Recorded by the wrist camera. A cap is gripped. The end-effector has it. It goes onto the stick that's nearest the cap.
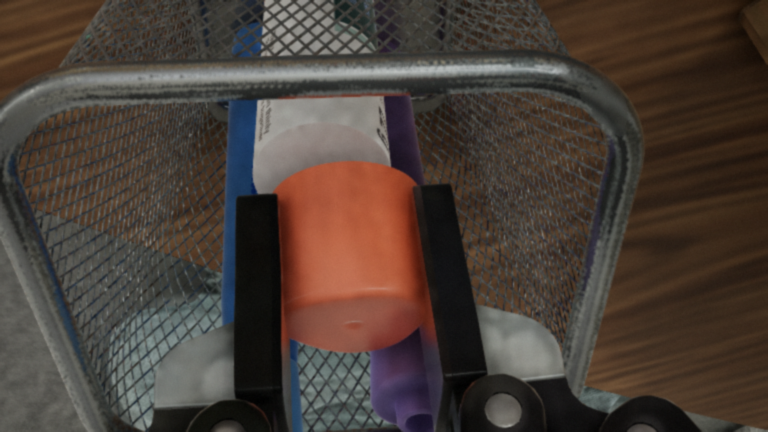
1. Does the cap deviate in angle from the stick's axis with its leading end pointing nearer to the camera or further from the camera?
Nearer
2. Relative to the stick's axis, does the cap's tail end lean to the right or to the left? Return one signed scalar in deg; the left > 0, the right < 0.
-1
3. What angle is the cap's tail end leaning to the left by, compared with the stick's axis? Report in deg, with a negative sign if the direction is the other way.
-1
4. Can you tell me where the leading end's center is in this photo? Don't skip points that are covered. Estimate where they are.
(345, 202)
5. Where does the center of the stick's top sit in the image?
(322, 177)
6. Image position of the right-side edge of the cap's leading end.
(421, 198)
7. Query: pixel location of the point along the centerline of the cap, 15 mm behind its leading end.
(350, 275)
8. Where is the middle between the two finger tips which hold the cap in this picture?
(346, 221)
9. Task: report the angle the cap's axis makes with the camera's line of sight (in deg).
59 degrees
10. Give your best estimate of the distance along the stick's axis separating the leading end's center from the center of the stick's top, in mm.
7.4 mm
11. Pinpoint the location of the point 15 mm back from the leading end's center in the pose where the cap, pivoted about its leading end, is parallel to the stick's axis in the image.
(348, 262)
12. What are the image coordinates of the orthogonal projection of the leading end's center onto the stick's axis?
(322, 203)
